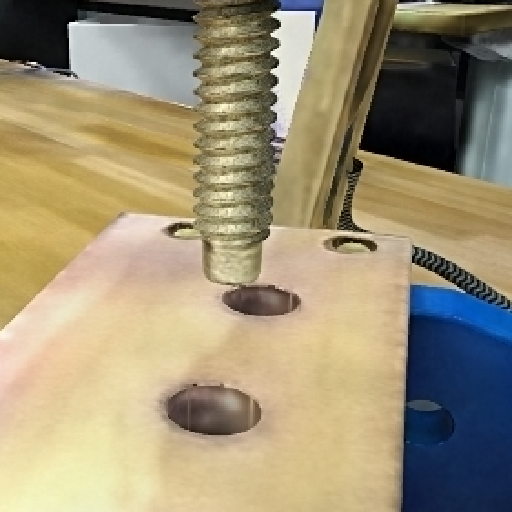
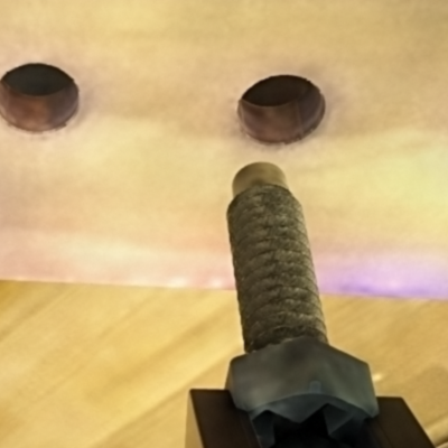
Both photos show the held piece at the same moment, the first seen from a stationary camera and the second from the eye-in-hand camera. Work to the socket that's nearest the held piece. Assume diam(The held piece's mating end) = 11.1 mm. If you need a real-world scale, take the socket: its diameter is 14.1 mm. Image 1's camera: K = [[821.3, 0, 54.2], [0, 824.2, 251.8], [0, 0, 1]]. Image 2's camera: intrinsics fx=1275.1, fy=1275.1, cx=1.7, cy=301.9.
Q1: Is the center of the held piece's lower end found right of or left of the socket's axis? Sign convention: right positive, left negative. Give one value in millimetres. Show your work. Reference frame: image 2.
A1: Leading end at [258, 180], socket at [279, 111]
Gap along the axis ≈ 19.5 mm
Pushed straight in, it lands at [246, 104]
Its miss has a component of 31.5 px left
Scale that way ≈ 6.14 px/mm
Offset = 31.5 / 6.14 = 5.1 mm
So: -5.1

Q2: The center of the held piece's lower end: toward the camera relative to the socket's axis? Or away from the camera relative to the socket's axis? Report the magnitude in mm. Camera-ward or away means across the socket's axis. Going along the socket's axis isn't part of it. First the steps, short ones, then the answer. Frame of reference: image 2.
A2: Image 2: leading end at [258, 180], socket at [279, 111]
Image 1: leading end at [231, 275], socket at [213, 407]
Let g be the gap along the axis, d the offset away from image 2's camera, and s the offset to the right in image 2
s ≈ -5.1 mm
In image 2 it looks 9.9 mm out along the axis: 0.62 g + 0.79 d + 0.01 s = 9.9
In image 1 it looks 19.3 mm out along the axis: 0.85 g - 0.05 d - 0.53 s = 19.3
Solving: g = 19.4 mm, d = -2.6 mm
So: Toward, 2.6 mm
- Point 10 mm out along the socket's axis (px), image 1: [214, 349]
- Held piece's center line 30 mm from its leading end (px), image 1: [235, 72]
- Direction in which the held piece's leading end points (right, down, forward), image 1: [0.06, 0.93, 0.37]
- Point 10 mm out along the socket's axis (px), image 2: [286, 148]
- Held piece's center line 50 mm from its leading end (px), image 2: [299, 434]
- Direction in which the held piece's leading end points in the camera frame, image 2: [0.03, -0.72, 0.69]
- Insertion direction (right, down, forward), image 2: [0.04, -0.72, 0.70]
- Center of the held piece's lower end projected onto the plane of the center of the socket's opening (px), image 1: [228, 390]
